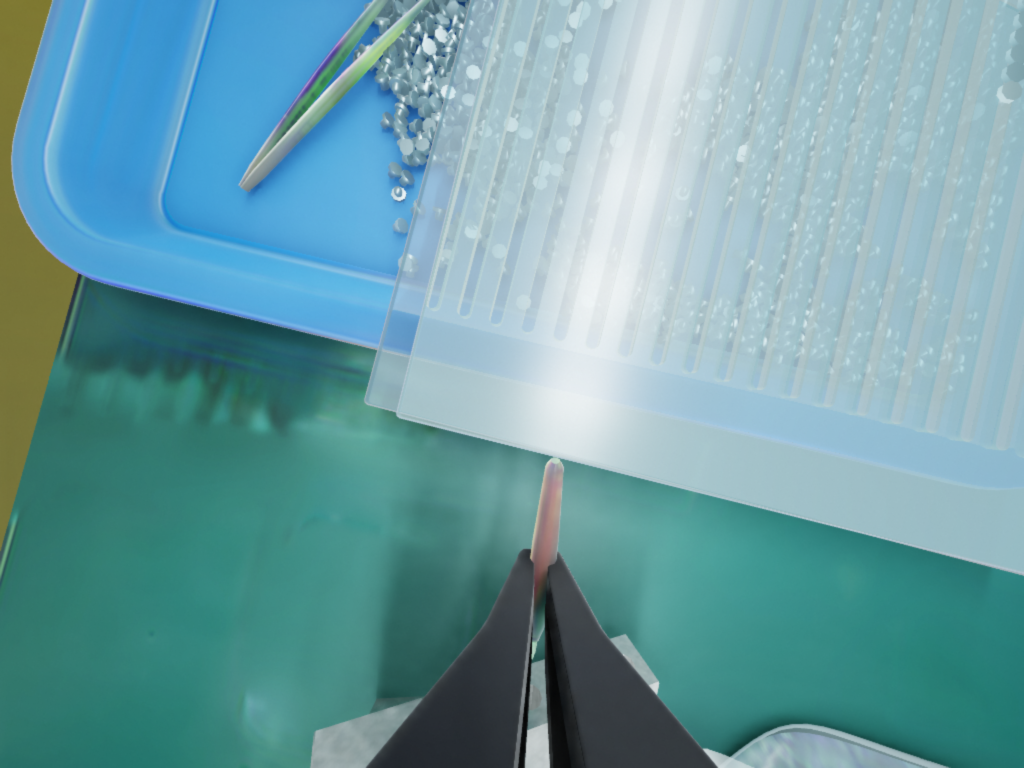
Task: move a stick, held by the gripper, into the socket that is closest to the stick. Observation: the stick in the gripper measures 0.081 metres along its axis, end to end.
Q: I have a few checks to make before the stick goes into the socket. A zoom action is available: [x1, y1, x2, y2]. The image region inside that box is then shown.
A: [440, 548, 660, 768]
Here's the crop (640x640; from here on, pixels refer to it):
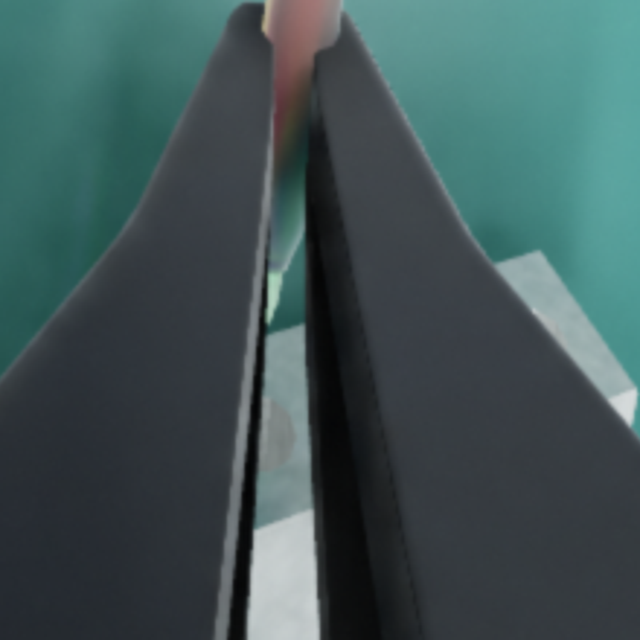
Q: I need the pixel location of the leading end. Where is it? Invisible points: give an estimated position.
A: x=265, y=319
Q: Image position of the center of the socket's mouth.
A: x=258, y=432
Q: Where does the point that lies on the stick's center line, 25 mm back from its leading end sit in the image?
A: x=281, y=193
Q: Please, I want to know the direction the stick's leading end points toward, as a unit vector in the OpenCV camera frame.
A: [-0.03, 0.84, 0.55]
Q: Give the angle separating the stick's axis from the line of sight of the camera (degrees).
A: 23
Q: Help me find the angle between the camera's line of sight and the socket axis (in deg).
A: 36
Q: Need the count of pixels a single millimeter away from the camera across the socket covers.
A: 9.8
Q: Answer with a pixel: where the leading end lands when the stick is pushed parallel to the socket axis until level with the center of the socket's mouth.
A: x=259, y=402
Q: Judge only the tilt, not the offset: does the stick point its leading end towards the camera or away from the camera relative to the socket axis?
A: away
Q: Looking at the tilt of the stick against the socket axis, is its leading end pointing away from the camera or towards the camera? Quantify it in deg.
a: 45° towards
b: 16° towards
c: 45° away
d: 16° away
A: d
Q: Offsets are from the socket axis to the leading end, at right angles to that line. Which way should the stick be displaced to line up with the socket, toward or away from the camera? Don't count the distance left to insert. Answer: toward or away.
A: toward
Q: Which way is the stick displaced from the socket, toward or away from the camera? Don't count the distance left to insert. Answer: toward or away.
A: away
